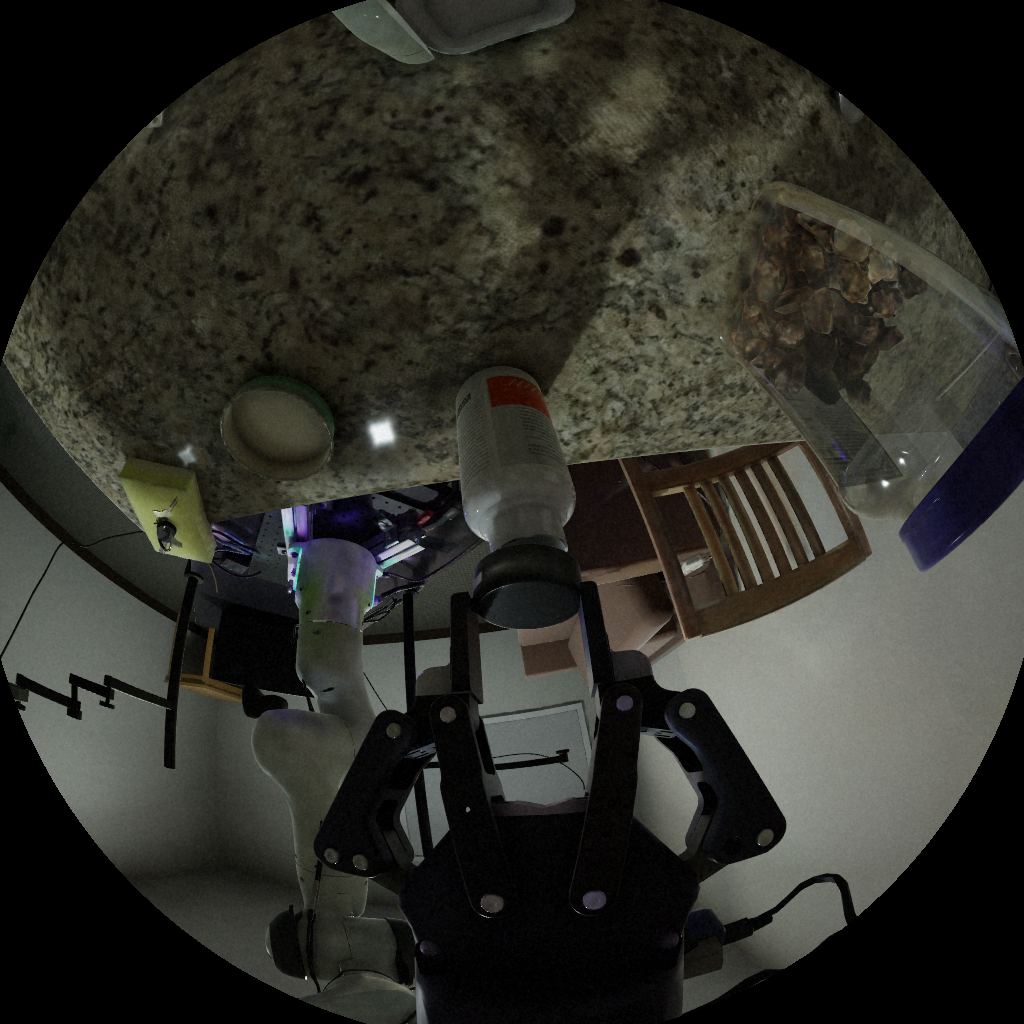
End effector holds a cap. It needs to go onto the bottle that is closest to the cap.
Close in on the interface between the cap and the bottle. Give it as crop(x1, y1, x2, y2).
crop(450, 510, 600, 660)
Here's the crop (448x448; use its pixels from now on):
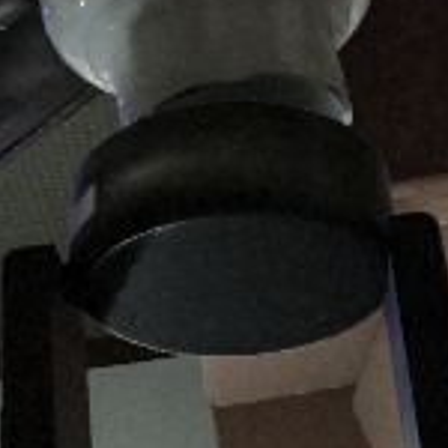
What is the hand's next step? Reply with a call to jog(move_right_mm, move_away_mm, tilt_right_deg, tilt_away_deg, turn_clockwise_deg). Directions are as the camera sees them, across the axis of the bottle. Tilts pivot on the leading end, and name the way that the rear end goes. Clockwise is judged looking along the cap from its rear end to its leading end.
jog(2.5, 5.4, 7, 8, 0)
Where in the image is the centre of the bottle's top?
(239, 136)
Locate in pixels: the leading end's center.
(231, 195)
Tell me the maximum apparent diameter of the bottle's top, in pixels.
232 px
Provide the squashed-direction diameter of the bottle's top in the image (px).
110 px
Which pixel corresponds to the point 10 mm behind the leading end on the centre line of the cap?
(234, 263)
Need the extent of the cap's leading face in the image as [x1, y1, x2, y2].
[72, 97, 388, 272]
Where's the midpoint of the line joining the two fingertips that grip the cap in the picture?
(234, 262)
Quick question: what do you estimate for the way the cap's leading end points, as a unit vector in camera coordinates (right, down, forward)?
[-0.01, -0.73, 0.68]
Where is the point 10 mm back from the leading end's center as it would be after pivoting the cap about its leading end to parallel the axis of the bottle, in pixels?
(244, 267)
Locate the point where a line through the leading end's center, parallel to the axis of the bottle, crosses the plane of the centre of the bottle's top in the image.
(217, 120)
